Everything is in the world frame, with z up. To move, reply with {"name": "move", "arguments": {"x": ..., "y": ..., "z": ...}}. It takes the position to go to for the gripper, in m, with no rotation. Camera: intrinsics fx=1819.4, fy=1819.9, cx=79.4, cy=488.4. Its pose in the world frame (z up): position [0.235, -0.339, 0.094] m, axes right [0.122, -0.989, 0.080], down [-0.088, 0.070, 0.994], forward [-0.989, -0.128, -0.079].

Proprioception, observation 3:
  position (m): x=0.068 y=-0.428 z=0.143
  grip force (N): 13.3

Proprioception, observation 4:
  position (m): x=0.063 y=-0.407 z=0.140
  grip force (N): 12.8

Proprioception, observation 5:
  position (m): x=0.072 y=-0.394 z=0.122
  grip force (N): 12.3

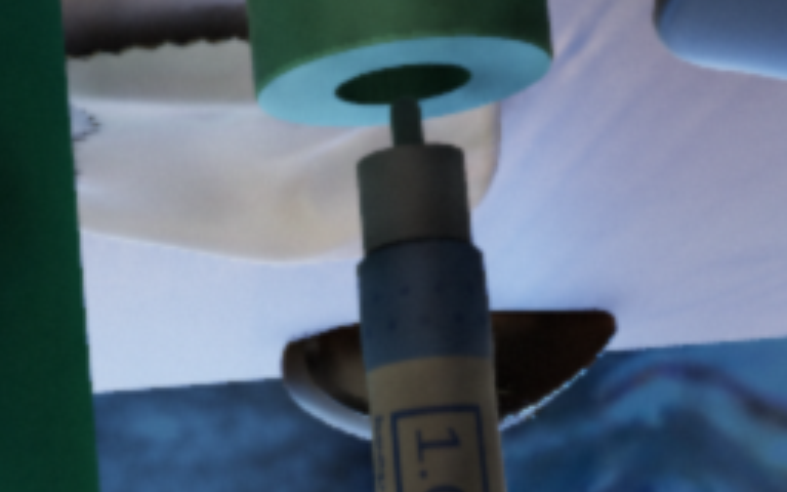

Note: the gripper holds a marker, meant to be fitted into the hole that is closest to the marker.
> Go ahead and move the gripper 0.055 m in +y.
{"name": "move", "arguments": {"x": 0.072, "y": -0.339, "z": 0.122}}

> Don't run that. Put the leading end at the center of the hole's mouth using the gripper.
{"name": "move", "arguments": {"x": 0.069, "y": -0.395, "z": 0.120}}

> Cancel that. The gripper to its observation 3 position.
{"name": "move", "arguments": {"x": 0.068, "y": -0.428, "z": 0.143}}
